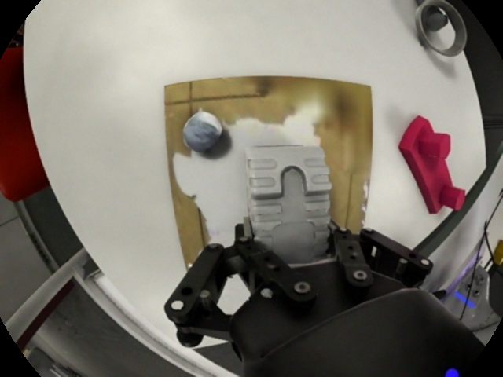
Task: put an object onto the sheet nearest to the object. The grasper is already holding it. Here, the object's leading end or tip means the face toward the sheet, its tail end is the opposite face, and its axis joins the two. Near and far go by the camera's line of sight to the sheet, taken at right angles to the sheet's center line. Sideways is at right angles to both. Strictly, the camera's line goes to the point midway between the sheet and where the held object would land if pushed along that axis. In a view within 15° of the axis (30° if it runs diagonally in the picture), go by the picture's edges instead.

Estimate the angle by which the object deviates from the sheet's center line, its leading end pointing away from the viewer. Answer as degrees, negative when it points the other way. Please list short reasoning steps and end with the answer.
Leading end at [278, 220]
50 mm back along its center line: [290, 248]
If it were straight, that would be at [290, 248]
The difference has a component of 0.3 px toward the viewer
At about 1.12 px/mm, that's 0.3 / 1.12 = 0.3 mm
Its tail end leans asin(0.3 / 50) = 0° that way
So: 0
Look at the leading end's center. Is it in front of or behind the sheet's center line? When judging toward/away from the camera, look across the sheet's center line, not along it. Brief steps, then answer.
Leading end at [278, 220], sheet at [279, 225]
Gap along the axis ≈ 10.0 mm
Pushed straight on, it lands at [276, 216]
Its miss has a component of 9.3 px toward the viewer
Scale that way ≈ 0.89 px/mm
Offset = 9.3 / 0.89 = 10.4 mm
So: In front
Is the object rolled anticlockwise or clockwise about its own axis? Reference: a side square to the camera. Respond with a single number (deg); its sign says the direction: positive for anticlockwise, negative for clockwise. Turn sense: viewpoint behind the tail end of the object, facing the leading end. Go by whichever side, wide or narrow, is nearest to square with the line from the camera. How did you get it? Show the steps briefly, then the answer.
Across its leading end, its midline runs from [248, 223] to [305, 218]
Square to the camera, that would run from [251, 233] to [304, 208]
So it's rolled about 23° clockwise
So: -23
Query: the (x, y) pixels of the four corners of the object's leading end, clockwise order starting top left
[245, 146], [307, 144], [301, 274], [252, 279]
